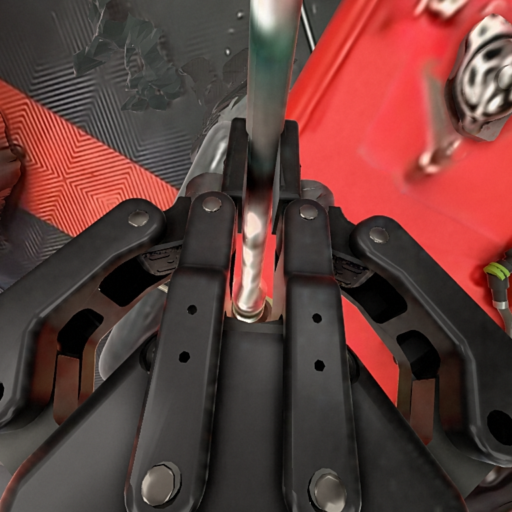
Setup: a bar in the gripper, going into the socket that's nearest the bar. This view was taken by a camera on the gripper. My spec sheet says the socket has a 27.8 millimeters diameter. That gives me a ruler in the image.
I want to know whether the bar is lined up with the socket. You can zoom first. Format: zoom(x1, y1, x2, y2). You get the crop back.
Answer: zoom(190, 220, 320, 350)
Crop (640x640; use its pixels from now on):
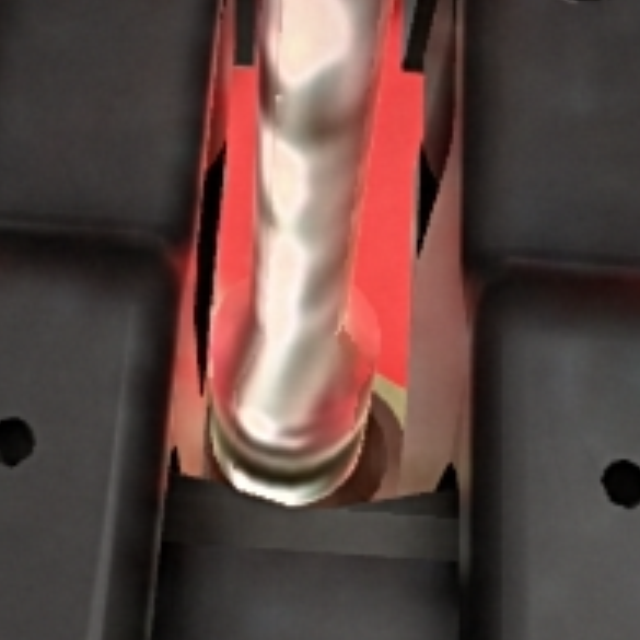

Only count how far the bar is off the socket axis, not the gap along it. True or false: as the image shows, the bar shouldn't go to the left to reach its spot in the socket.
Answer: True

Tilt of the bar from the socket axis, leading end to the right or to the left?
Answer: Left

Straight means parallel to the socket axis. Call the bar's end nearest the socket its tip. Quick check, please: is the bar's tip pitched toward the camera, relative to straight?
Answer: No
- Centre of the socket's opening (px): (297, 453)
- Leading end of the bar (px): (287, 434)
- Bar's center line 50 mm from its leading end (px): (304, 248)
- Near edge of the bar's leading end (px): (288, 505)
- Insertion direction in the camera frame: [0.00, 0.72, 0.69]
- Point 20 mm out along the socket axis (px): (295, 374)
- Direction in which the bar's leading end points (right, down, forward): [-0.06, 0.61, 0.79]
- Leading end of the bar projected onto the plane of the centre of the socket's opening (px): (287, 450)
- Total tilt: 9 deg
